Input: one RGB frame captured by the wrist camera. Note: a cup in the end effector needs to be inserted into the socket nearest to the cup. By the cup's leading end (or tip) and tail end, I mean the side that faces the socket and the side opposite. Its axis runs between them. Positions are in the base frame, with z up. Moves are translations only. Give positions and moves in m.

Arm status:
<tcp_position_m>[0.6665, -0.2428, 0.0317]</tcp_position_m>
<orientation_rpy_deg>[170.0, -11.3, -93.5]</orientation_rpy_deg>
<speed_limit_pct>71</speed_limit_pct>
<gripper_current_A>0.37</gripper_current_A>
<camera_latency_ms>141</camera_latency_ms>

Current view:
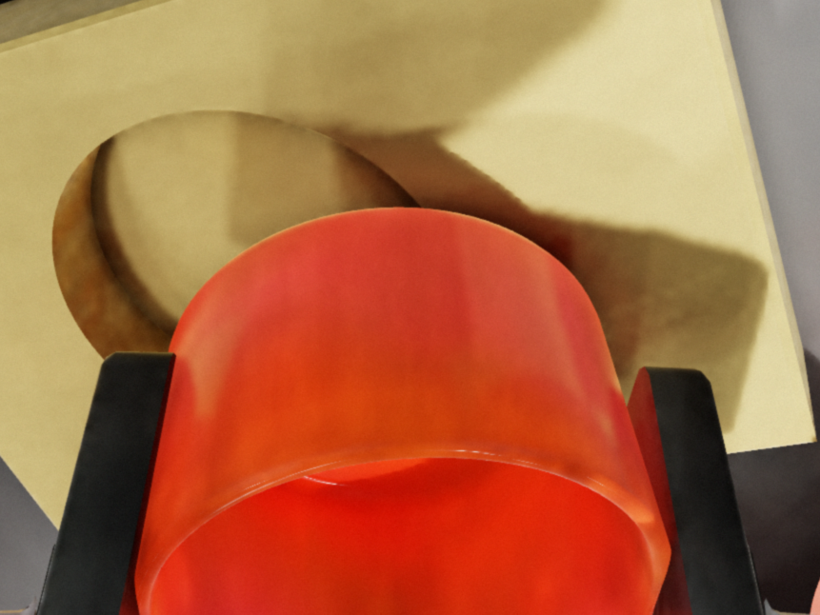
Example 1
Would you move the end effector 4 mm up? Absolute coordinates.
[0.6665, -0.2428, 0.0357]
